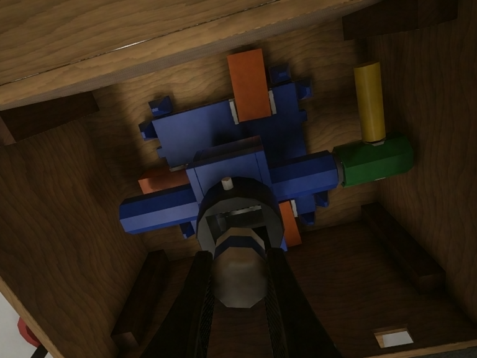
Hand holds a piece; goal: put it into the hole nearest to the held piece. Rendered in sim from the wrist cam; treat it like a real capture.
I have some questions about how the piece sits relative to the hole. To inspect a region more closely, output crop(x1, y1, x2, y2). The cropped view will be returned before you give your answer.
crop(140, 190, 290, 340)
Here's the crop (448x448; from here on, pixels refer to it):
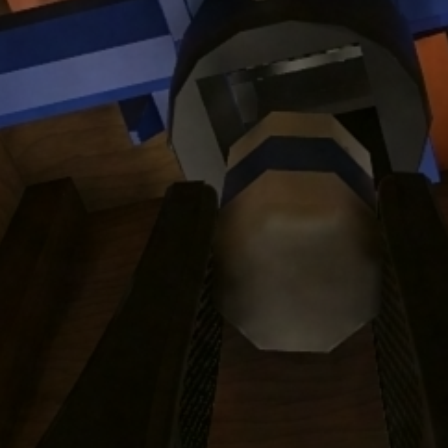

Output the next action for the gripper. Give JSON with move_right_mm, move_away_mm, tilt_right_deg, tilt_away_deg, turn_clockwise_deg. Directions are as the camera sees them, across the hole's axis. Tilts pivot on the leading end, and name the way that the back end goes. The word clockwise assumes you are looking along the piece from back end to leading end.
{"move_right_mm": 0.1, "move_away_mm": -0.4, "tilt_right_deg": 0, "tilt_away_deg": 8, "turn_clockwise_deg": 0}

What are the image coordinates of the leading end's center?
[298, 169]

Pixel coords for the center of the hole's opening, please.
[298, 134]

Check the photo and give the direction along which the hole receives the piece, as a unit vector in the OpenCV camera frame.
[0.00, -0.40, 0.92]

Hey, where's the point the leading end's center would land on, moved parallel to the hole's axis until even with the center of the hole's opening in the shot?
[298, 136]

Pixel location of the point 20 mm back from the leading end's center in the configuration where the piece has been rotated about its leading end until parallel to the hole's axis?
[298, 259]
